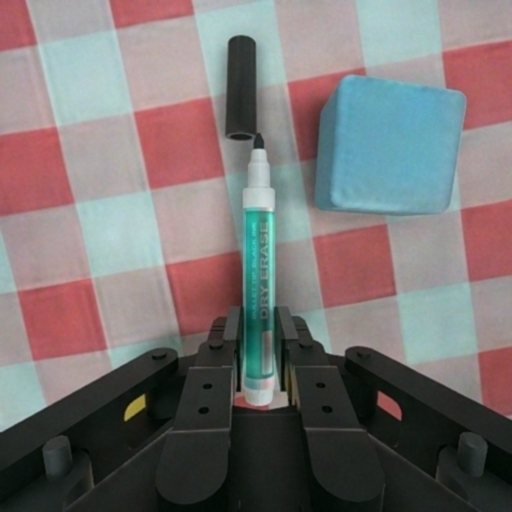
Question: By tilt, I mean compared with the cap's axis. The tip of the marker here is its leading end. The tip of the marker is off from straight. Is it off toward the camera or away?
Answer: away

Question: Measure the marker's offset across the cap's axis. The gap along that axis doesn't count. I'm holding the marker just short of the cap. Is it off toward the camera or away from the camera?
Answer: It's off toward the camera.

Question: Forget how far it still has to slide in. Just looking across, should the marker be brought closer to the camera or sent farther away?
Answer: farther away

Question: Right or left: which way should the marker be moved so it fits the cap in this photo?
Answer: left

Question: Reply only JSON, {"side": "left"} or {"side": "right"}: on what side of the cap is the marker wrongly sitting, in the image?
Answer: {"side": "right"}

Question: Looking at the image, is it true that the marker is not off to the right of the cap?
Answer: No
